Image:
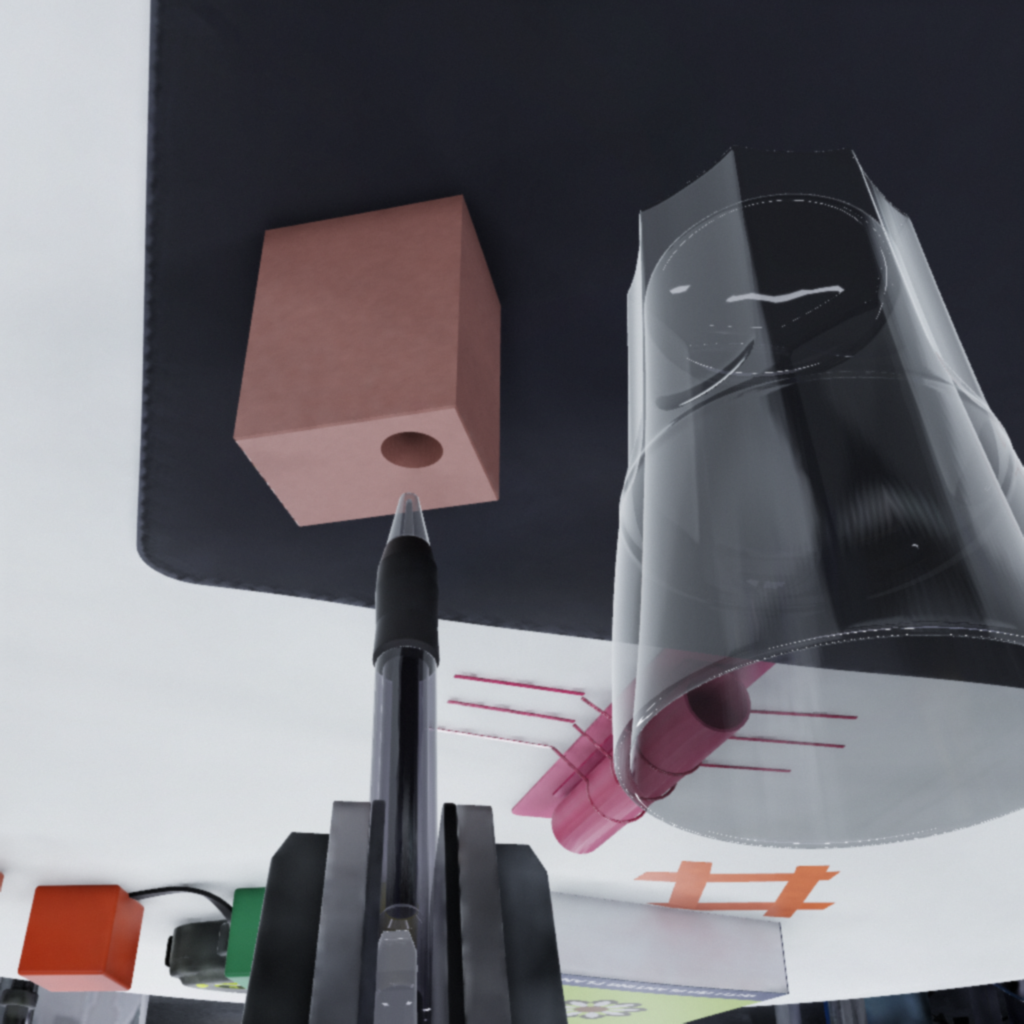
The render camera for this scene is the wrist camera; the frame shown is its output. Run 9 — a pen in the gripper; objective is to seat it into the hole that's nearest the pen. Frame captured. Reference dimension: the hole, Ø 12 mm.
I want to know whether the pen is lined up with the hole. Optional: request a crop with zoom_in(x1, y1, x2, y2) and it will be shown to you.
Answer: zoom_in(260, 390, 620, 750)
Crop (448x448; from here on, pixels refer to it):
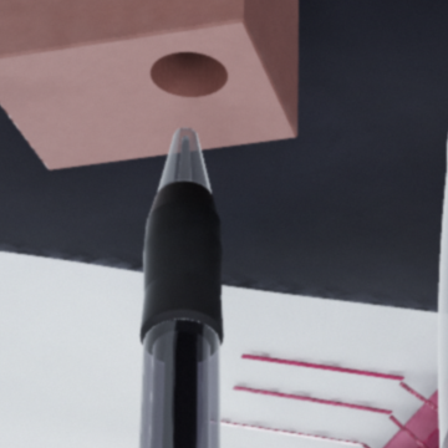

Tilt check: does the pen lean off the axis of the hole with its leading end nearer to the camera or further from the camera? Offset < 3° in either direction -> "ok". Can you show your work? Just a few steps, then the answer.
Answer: If it were straight, the pen would be seen about 57° from end-on
It's seen about 42° from end-on
Its rear end leans 57 - 42 = 15° nearer to the camera, so its leading end points further from the camera
Answer: Further

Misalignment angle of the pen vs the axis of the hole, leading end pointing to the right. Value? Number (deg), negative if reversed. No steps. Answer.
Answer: -1

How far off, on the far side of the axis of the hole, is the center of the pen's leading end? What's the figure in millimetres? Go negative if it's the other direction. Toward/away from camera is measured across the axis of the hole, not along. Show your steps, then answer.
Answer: Leading end at (185, 135), hole at (189, 75)
Gap along the axis ≈ 14.6 mm
Pushed straight in, it lands at (190, 54)
Its miss has a component of 20.3 px nearer to the camera
Scale that way ≈ 3.82 px/mm
Offset = 20.3 / 3.82 = 5.3 mm
Answer: -5.3
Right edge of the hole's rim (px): (227, 77)
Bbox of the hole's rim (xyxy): [150, 52, 227, 96]
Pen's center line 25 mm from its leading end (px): (183, 260)
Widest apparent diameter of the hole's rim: 78 px
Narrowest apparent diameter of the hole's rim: 45 px
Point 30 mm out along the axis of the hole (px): (179, 245)
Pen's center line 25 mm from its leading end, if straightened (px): (177, 287)
